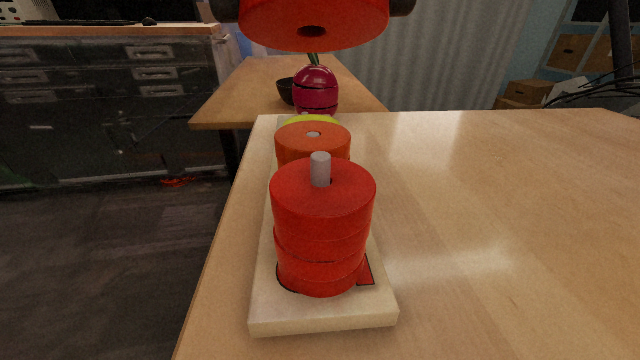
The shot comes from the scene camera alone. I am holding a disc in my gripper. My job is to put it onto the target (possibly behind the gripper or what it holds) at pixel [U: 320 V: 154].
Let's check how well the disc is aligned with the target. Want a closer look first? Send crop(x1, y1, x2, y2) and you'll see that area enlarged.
crop(190, 0, 430, 240)
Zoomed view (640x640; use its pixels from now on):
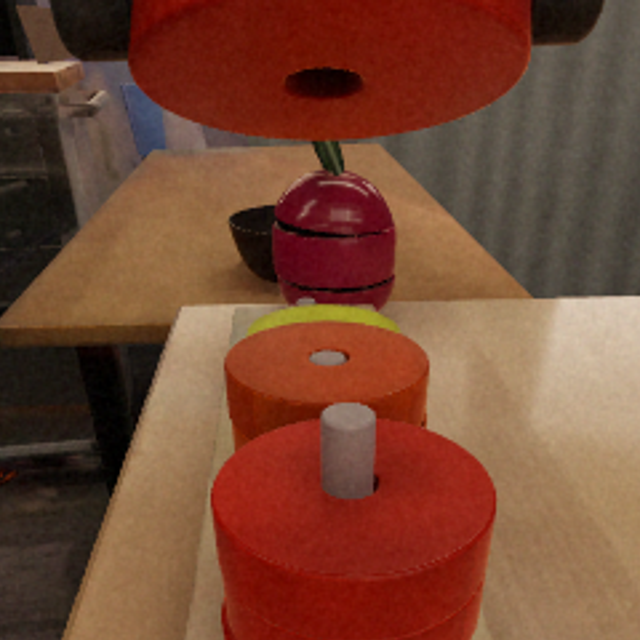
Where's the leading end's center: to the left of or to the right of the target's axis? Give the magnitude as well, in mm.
Left, 2.0 mm
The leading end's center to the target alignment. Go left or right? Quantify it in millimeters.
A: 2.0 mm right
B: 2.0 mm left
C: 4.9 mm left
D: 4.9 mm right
A
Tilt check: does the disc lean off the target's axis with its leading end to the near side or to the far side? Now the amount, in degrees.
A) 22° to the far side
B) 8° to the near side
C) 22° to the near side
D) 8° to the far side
C
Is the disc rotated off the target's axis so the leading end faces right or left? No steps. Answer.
Right
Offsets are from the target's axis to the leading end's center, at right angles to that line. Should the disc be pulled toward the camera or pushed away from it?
pulled
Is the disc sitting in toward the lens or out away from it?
out
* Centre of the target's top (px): (348, 413)
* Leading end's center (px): (330, 85)
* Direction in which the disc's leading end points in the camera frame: [0.03, 0.98, 0.20]
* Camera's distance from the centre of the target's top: 8.2 cm
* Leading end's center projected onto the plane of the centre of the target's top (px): (331, 406)
